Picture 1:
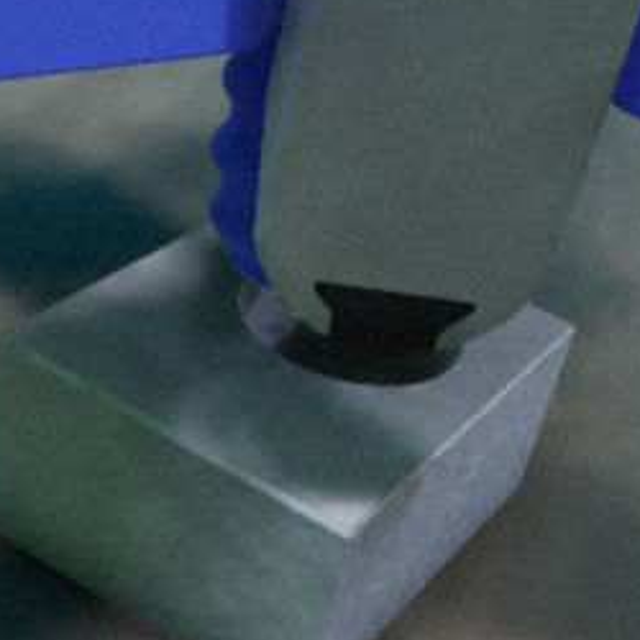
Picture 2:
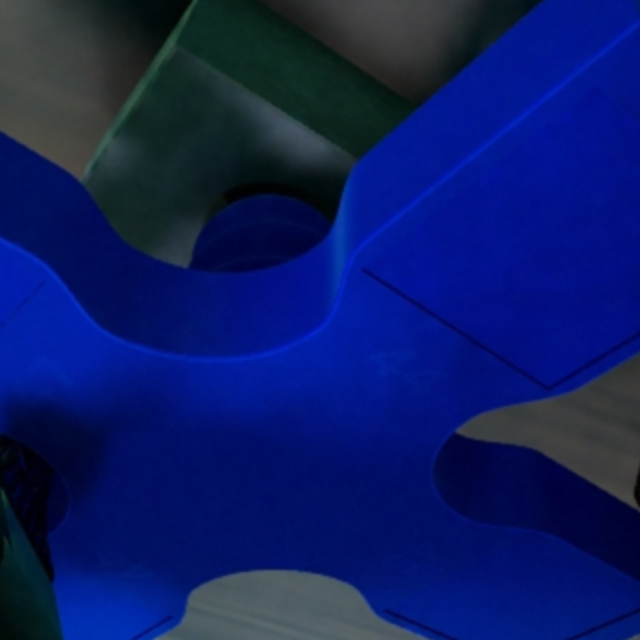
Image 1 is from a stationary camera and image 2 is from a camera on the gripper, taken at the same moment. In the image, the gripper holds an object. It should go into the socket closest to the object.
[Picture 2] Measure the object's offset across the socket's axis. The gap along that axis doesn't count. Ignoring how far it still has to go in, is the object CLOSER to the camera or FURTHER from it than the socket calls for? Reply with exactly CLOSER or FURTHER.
CLOSER
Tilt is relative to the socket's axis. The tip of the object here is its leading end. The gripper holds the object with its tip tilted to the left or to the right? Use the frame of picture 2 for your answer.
The tip is tilted to the left.
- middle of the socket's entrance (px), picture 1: (352, 318)
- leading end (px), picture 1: (309, 267)
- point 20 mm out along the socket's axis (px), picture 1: (399, 131)
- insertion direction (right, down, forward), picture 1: [-0.21, 0.78, 0.58]
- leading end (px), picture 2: (273, 235)
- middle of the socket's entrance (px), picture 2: (275, 240)
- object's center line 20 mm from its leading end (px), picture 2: (263, 341)
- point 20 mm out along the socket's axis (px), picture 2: (248, 339)
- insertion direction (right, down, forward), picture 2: [0.12, -0.64, 0.76]
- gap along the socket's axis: 4.4 mm
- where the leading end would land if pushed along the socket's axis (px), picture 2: (279, 215)
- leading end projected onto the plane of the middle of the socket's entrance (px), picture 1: (301, 306)
